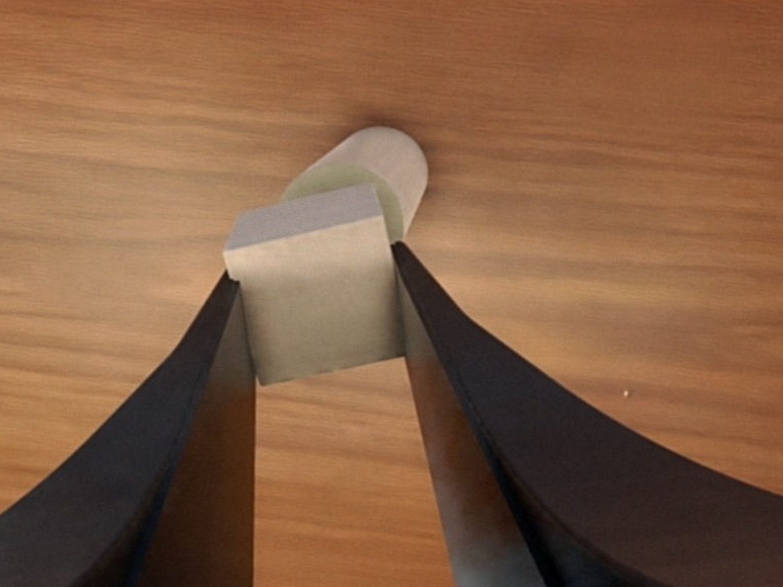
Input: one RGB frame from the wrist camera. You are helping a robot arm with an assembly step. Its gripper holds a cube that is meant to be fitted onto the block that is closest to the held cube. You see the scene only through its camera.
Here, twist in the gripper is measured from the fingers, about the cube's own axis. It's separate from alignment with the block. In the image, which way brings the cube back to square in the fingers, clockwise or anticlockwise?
clockwise

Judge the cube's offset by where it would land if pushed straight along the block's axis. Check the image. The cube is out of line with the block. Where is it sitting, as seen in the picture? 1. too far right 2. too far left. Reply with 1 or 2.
2

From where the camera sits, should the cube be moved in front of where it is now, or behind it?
in front

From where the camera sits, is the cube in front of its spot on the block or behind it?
behind

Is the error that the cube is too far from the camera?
Yes

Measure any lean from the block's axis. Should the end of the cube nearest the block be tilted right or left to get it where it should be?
right

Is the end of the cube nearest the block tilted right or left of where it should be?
left

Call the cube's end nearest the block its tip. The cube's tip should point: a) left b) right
b
